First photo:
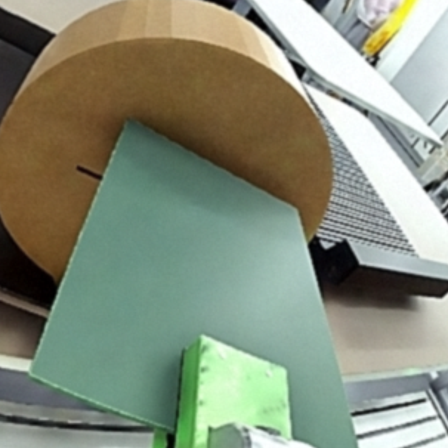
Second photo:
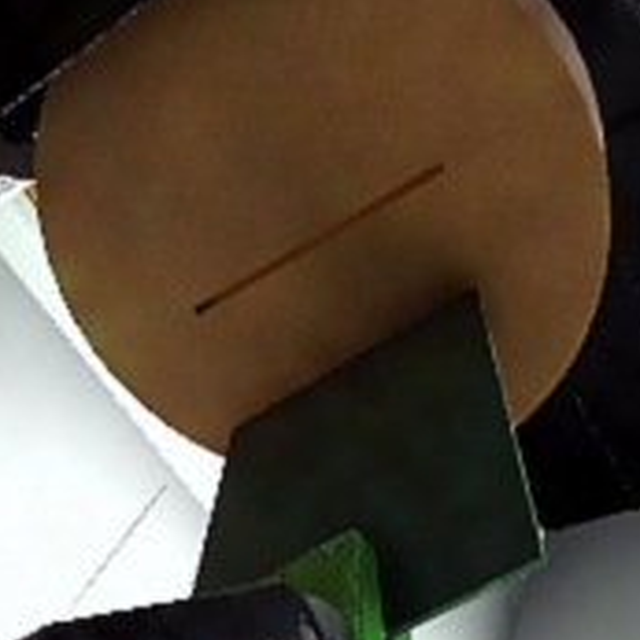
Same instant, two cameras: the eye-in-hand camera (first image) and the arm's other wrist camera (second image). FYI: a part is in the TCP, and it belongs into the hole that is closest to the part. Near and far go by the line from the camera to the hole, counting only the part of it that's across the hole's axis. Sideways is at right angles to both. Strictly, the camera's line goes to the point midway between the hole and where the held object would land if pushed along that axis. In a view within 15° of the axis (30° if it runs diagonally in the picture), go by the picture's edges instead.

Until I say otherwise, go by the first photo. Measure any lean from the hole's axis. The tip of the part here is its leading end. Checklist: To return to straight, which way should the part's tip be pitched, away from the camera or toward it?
The tip should be pitched 9° toward the camera.

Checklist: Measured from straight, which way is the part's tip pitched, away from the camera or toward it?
The tip is pitched 9° away from the camera.

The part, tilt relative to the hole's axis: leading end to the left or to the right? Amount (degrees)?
Right, 4 deg

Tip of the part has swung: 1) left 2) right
2

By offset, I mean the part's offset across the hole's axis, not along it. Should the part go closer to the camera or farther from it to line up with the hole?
Farther

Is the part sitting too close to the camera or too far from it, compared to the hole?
Too close
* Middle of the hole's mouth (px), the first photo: [161, 204]
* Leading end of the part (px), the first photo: [215, 167]
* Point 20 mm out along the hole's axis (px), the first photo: [161, 236]
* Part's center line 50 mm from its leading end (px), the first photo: [216, 243]
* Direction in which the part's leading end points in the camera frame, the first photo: [-0.01, -0.36, 0.93]
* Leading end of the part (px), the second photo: [350, 361]
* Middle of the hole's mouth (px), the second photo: [311, 243]
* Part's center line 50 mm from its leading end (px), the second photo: [346, 454]
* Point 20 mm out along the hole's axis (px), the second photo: [293, 270]
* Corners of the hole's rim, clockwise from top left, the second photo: [192, 308], [440, 161], [445, 170], [198, 315]
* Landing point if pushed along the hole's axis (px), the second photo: [354, 352]
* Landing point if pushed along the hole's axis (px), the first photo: [214, 158]
